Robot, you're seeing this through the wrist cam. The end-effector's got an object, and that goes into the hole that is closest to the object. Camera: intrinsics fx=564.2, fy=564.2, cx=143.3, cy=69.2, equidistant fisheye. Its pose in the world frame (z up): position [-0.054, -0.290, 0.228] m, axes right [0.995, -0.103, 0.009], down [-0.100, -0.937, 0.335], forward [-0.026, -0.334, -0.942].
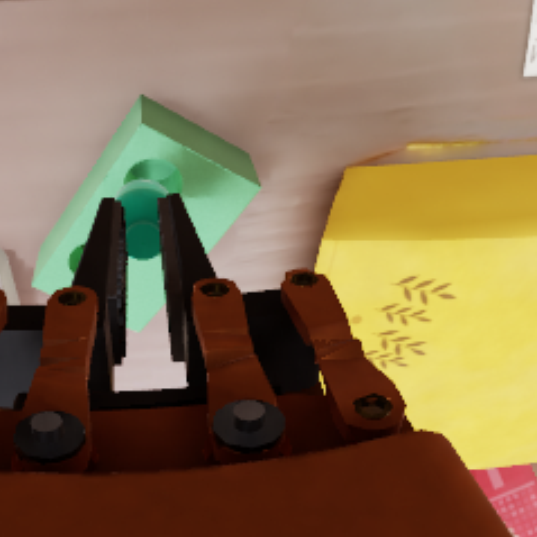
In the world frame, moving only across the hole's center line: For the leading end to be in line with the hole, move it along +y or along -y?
-y

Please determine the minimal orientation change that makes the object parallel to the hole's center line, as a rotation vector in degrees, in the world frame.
[17, -2, 0]

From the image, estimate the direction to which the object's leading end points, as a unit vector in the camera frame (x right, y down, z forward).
[-0.01, -0.05, 1.00]

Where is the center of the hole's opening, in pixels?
[153, 184]

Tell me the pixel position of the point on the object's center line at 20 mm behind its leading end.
[143, 222]

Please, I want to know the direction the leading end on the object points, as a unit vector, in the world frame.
[-0.03, -0.29, -0.96]

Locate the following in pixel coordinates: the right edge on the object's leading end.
[173, 206]

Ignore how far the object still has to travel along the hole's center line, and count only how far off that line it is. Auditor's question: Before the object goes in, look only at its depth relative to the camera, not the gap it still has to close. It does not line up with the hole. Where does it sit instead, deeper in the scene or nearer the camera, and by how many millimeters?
Nearer the camera, 8.0 mm

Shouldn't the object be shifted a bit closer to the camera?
No

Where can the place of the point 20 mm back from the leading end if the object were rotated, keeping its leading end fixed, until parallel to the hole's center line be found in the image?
[143, 237]

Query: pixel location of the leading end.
[142, 207]

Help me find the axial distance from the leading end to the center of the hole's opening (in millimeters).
30.3

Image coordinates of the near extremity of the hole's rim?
[152, 158]

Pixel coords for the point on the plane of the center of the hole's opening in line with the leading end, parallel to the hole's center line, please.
[142, 169]

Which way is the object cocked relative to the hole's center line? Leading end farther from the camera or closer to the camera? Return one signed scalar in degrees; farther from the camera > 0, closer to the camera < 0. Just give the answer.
17

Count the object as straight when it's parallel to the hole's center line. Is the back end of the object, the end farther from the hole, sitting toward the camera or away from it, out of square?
Toward the camera
